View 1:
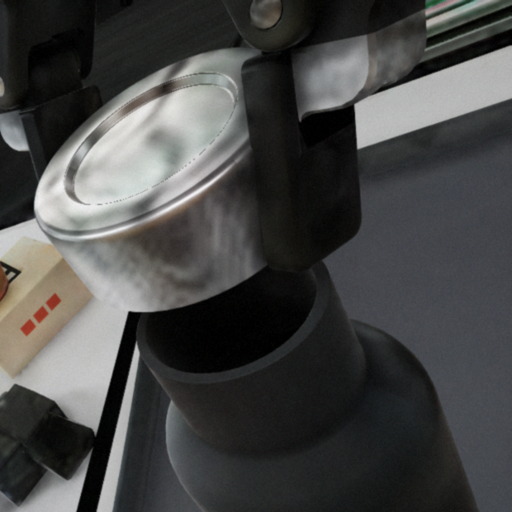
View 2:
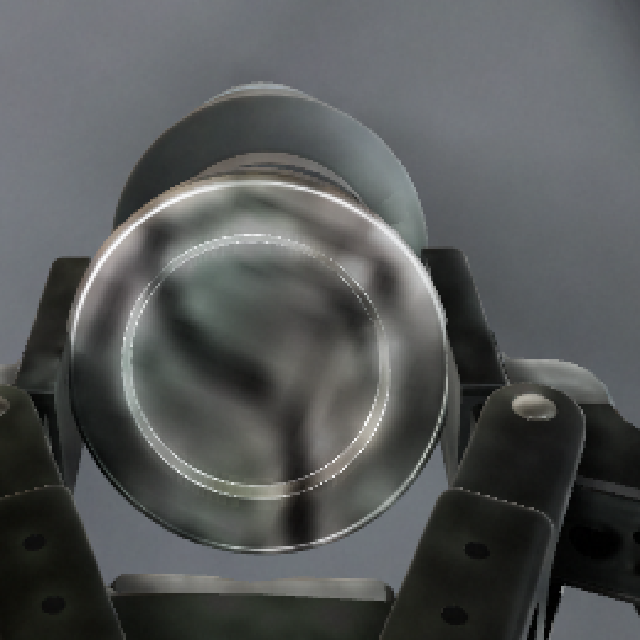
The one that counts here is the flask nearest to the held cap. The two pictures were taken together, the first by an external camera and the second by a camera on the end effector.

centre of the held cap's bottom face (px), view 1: (192,217)
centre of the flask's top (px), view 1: (224,306)
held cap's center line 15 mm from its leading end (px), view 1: (162,167)
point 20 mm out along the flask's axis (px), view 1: (192,249)
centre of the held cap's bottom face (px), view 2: (254,337)
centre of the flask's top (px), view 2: (268,290)
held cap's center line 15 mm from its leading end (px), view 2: (253,355)
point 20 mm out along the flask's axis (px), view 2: (269,313)
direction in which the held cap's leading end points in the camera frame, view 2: [0.15, -0.04, 0.99]
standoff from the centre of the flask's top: 28.1 mm
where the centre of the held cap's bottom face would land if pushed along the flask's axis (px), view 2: (255,302)
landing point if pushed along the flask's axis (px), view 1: (237,301)
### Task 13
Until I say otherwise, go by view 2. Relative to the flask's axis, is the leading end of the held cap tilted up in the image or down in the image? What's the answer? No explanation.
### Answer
down
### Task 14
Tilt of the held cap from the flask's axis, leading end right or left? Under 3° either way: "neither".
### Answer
neither
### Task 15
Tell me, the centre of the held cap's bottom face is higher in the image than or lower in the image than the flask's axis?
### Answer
lower
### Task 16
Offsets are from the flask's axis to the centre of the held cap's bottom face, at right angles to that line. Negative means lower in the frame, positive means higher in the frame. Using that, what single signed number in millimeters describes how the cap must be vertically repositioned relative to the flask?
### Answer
+2.3 mm
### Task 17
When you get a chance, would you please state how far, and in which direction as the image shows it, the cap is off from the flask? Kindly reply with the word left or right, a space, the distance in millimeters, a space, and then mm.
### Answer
left 2.4 mm
